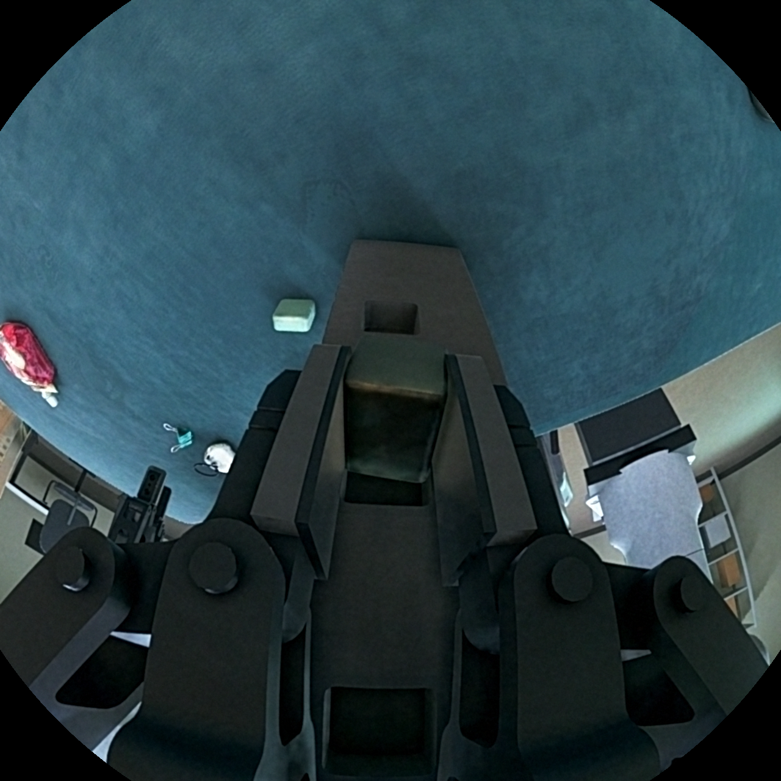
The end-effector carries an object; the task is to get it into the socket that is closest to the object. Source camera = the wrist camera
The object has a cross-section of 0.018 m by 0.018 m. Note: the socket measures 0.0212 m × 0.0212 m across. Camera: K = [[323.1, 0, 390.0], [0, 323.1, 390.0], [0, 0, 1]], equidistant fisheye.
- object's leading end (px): (389, 448)
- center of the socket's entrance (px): (387, 464)
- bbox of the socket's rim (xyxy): [339, 426, 432, 506]
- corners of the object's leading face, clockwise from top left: (358, 415), (431, 427), (426, 486), (339, 471)
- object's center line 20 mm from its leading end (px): (397, 373)
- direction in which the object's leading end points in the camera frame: [-0.08, 0.80, 0.59]
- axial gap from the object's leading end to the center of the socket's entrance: 7.7 mm
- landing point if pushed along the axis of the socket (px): (386, 464)
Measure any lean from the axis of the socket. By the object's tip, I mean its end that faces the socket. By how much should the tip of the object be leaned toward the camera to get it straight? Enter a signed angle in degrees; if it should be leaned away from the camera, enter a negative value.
-11°
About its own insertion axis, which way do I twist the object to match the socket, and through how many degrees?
Counterclockwise, through 8 degrees.
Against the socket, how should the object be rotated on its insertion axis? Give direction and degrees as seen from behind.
Anticlockwise 8°
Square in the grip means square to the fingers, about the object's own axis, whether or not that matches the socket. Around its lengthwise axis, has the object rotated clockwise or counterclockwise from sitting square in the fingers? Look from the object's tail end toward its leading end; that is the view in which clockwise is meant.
clockwise
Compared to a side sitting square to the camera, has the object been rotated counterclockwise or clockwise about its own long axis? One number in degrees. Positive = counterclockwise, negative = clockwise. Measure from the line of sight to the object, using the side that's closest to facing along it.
-4
